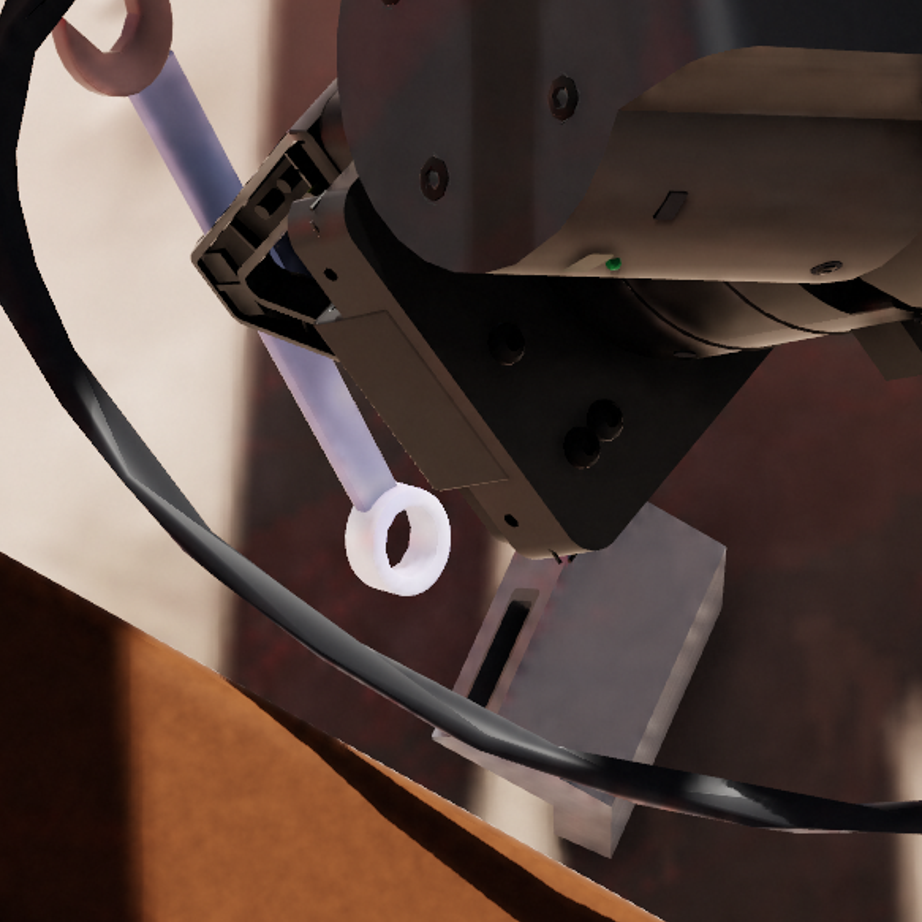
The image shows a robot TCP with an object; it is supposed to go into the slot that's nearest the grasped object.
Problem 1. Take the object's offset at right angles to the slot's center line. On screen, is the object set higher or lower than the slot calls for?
higher
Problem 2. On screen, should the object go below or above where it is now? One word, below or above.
below
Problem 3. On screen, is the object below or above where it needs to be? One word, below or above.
above
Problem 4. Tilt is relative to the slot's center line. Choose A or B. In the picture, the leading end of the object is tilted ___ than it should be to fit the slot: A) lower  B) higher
A
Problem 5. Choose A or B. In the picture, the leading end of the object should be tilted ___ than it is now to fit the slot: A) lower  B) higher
B
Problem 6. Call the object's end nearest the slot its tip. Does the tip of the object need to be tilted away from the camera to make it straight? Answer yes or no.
no
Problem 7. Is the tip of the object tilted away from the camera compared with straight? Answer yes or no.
yes
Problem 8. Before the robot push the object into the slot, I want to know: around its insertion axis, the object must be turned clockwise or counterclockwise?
Clockwise
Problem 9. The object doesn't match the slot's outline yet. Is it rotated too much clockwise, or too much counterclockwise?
It's rotated too much counterclockwise.
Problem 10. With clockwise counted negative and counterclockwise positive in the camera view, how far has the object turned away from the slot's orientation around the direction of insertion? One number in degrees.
+8°
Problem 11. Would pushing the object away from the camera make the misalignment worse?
Yes
